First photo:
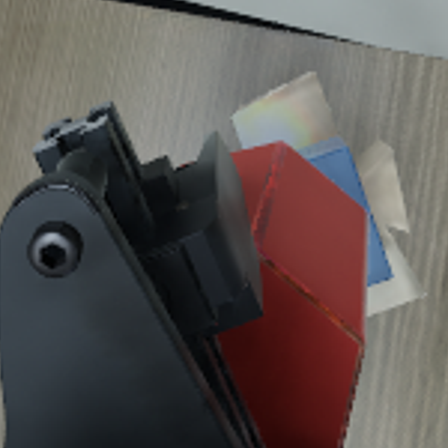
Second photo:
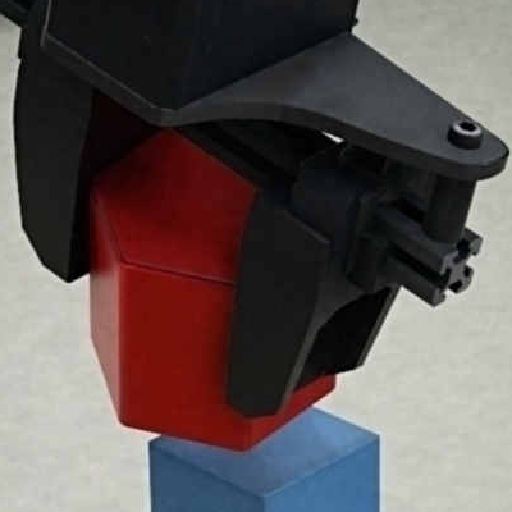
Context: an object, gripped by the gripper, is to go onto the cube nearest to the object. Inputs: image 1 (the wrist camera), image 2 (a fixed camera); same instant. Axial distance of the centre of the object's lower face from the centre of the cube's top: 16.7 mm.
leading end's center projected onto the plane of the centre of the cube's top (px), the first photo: x=264, y=223
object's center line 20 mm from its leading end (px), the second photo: x=214, y=282
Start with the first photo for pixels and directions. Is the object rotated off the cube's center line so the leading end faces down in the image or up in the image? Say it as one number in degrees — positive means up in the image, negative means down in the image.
18.5
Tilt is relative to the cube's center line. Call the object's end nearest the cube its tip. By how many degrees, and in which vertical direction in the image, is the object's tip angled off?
18.5° up
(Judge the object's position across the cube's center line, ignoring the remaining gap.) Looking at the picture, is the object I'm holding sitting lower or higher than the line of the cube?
higher
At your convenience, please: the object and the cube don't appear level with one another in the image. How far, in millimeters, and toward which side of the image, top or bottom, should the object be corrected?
Toward the bottom, 1.9 mm
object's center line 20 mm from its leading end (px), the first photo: x=248, y=296
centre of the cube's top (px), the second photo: x=264, y=437
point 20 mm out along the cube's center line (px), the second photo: x=261, y=338
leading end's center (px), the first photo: x=262, y=239
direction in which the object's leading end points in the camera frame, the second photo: [-0.02, 0.69, 0.72]
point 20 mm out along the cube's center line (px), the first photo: x=308, y=253
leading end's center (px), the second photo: x=212, y=362
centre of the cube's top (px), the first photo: x=305, y=233
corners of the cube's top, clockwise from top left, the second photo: x=144, y=441, x=263, y=382, x=383, y=433, x=264, y=496
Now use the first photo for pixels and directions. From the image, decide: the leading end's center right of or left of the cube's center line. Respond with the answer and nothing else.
left
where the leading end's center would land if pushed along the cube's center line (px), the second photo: x=214, y=444
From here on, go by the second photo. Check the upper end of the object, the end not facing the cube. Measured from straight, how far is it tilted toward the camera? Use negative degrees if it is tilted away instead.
19.5°
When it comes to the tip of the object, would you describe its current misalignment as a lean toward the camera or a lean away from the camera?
Away
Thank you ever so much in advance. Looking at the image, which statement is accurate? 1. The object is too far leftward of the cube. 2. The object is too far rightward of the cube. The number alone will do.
1
